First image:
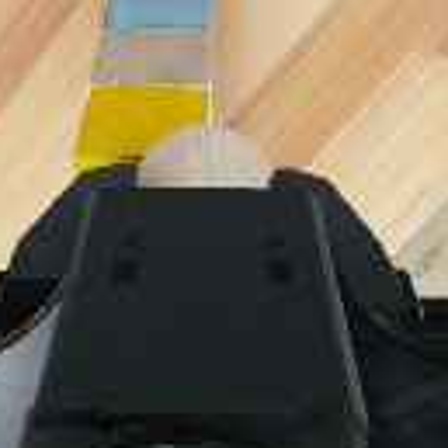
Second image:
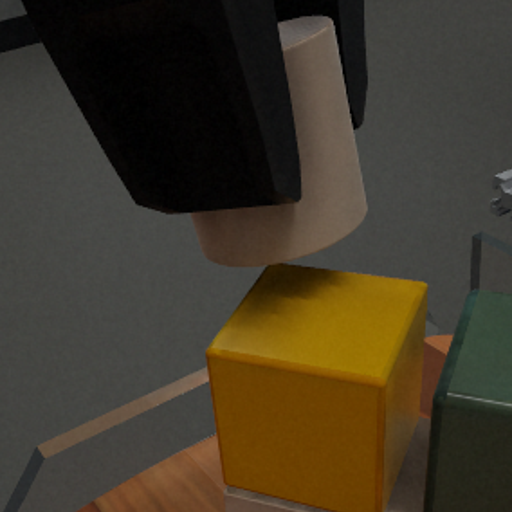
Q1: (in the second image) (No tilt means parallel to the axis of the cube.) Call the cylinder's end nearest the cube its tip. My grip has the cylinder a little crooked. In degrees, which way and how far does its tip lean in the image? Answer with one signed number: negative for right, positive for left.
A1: -10°

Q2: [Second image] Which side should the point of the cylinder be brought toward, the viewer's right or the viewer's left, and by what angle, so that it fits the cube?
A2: The viewer's left, 10°

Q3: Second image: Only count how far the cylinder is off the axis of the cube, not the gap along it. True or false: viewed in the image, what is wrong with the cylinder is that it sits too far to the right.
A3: False

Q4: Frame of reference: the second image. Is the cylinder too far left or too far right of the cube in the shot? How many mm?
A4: Left, 5 mm

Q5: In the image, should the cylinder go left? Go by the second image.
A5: No

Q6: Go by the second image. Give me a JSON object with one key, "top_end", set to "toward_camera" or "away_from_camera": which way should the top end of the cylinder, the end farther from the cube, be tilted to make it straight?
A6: {"top_end": "toward_camera"}

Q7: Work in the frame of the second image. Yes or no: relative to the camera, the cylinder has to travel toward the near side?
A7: Yes
